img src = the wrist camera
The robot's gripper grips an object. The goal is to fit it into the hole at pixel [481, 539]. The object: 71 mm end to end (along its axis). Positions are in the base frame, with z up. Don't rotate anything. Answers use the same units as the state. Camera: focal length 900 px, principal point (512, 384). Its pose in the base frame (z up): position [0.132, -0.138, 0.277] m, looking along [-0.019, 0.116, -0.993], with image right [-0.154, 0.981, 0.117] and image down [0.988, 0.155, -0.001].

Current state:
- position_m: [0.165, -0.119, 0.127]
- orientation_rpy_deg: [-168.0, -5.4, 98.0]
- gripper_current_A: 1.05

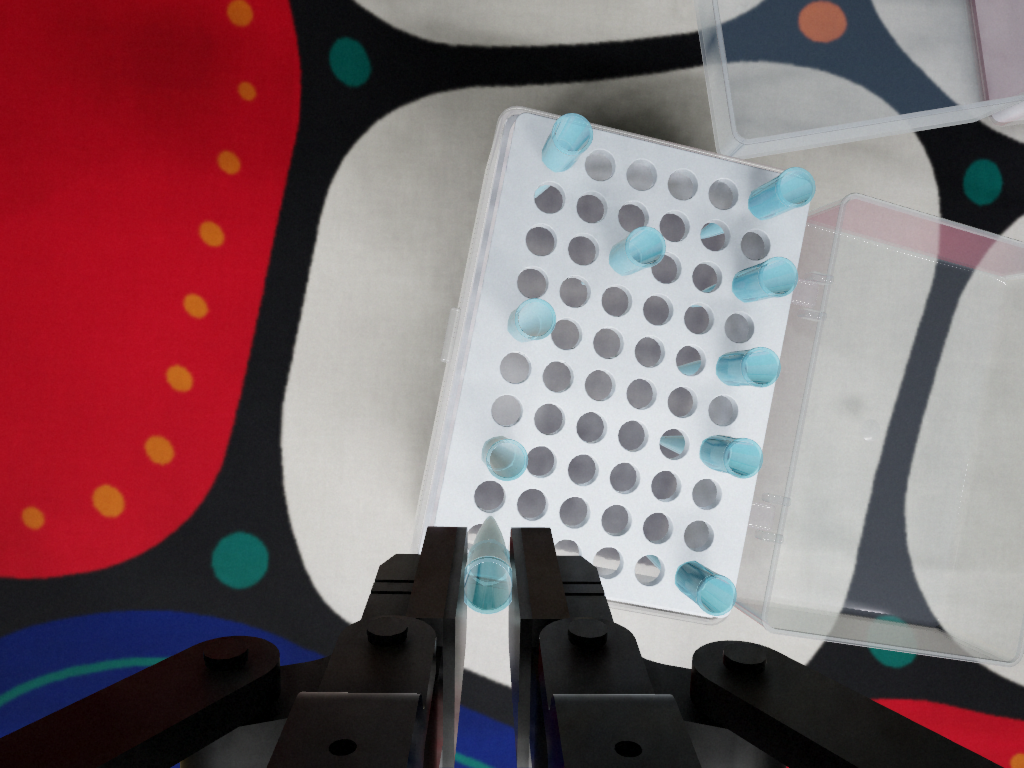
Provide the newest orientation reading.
[-168.0, -5.4, 98.0]
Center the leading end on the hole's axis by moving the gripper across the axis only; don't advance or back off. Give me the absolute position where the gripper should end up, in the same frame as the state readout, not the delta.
[0.170, -0.120, 0.127]
